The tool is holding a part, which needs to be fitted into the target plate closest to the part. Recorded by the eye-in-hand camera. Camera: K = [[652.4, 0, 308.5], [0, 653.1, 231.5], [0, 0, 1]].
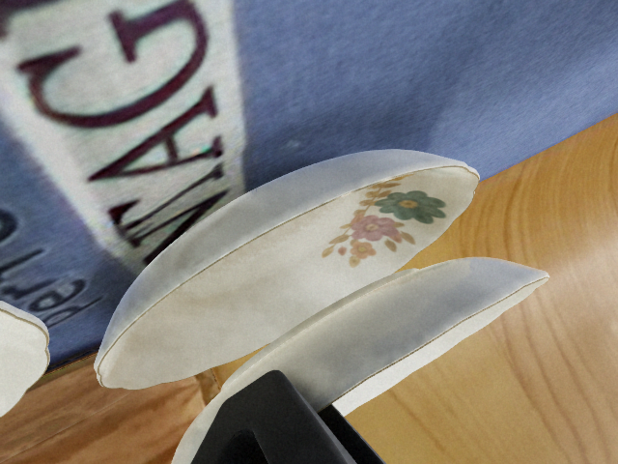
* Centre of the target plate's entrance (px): [298, 288]
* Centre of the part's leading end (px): [323, 333]
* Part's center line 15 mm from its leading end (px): [352, 381]
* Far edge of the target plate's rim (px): [314, 318]
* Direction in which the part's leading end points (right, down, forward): [-0.51, -0.81, 0.29]
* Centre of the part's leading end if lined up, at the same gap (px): [322, 333]
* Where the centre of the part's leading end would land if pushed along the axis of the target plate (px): [299, 288]
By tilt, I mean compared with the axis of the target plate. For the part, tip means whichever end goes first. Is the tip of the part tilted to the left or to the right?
The tip is tilted to the left.
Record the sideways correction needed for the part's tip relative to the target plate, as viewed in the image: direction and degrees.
Right, 2.8°
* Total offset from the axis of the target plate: 1 mm
